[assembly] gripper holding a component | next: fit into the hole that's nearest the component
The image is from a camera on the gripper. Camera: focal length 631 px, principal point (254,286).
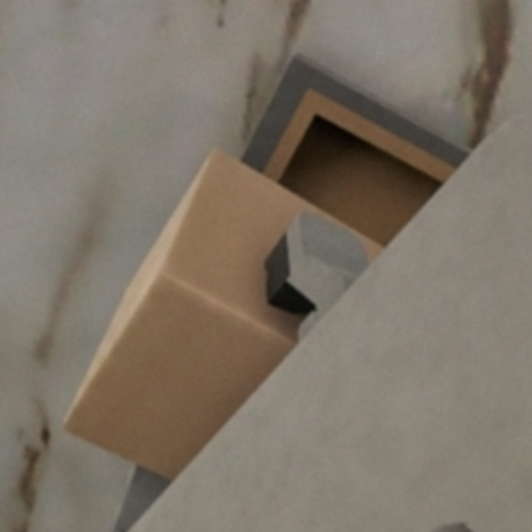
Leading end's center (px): (253,272)
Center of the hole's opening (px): (349,238)
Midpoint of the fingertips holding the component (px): (233,337)
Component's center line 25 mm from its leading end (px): (241,324)
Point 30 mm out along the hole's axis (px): (352,269)
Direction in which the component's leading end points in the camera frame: [0.13, -0.60, 0.79]
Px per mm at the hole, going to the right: 2.9
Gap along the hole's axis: 30.3 mm
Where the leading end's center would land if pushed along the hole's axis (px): (262,241)
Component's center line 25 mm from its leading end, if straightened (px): (243,305)

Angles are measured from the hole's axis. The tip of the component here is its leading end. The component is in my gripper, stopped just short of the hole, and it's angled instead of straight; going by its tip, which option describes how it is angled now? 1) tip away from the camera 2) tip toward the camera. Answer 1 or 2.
2

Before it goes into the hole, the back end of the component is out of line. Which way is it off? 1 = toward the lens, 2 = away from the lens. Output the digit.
2

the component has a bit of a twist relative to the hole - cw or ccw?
cw

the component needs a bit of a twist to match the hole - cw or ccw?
ccw

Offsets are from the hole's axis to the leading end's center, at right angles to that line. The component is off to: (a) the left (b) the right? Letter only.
a

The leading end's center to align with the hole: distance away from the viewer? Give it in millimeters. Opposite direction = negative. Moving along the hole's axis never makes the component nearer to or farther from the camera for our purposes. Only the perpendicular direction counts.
-4.0

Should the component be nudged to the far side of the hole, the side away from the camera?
No
